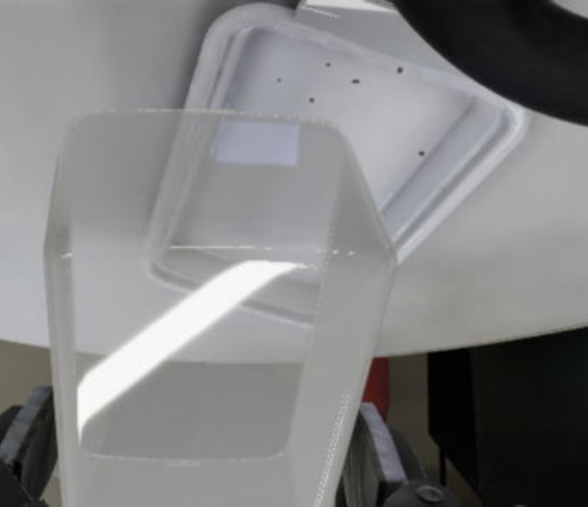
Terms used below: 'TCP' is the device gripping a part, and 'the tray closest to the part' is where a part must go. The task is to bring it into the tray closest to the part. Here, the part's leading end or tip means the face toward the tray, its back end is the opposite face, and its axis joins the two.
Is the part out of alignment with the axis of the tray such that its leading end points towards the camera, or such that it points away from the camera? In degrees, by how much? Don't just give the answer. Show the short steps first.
If it were straight, the part would be seen about 61° from end-on
It's seen about 37° from end-on
Its back end leans 61 - 37 = 24° towards the camera, so its leading end points away from the camera
So: Away, 24°
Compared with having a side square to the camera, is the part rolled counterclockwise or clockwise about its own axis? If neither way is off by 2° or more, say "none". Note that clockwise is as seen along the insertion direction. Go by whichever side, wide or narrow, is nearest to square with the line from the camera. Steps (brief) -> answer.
Across its leading end, its midline runs from (68, 313) to (317, 319)
Square to the camera, that would run from (70, 325) to (319, 307)
So it's rolled about 7° clockwise
So: Clockwise
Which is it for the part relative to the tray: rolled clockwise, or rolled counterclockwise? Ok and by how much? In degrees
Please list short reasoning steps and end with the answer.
Across its leading end, its midline runs from (68, 313) to (317, 319)
Matched to the tray, that would run from (70, 292) to (310, 339)
So it's rolled about 12° counterclockwise
So: Counterclockwise, 12°
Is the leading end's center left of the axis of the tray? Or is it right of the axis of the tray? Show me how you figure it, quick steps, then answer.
Leading end at (194, 316), tray at (290, 215)
Gap along the axis ≈ 48.6 mm
Pushed straight in, it lands at (218, 209)
Its miss has a component of 71.7 px left
Scale that way ≈ 2.6 px/mm
Offset = 71.7 / 2.6 = 27.6 mm
So: Left
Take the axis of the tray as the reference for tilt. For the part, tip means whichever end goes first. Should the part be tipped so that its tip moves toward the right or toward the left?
Its tip should move toward the right.
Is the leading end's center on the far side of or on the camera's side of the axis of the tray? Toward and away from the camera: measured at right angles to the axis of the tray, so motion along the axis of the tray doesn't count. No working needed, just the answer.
Far side
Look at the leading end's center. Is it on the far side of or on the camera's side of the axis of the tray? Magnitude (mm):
Far side, 3.9 mm
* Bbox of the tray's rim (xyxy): [145, 13, 532, 331]
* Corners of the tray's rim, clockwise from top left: (232, 13), (532, 111), (322, 331), (145, 278)
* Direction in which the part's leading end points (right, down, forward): [-0.03, -0.52, 0.86]
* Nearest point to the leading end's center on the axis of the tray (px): (274, 326)
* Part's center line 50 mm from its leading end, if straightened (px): (162, 459)
